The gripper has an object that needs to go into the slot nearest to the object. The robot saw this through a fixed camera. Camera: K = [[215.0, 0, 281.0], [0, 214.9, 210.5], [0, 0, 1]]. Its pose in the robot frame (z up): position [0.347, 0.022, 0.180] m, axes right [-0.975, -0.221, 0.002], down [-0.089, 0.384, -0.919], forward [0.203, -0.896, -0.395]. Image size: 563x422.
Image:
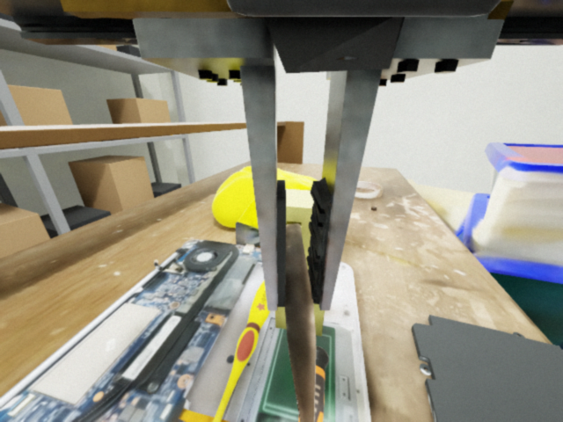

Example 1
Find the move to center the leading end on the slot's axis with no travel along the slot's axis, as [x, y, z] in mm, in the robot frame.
[0.7, 0.0, -1.6]

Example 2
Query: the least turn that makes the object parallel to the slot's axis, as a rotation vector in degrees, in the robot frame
[3, 0, -12]

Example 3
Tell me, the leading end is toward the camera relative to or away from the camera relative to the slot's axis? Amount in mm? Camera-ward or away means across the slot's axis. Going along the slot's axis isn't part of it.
toward, 1.7 mm

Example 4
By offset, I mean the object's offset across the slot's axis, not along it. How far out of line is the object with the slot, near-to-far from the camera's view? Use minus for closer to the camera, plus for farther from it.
-1.7 mm

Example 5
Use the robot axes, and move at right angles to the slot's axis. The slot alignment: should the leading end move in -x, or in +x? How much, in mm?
+x, 0.7 mm
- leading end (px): [292, 225]
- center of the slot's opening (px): [292, 224]
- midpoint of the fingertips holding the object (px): [297, 290]
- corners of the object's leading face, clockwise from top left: [285, 224], [299, 223], [299, 226], [286, 227]
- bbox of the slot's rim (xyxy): [284, 220, 301, 228]
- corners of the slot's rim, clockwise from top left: [284, 220], [301, 222], [301, 228], [284, 226]
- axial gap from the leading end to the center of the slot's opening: 4.4 mm
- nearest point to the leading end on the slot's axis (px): [291, 227]
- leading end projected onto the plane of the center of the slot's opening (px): [294, 222]
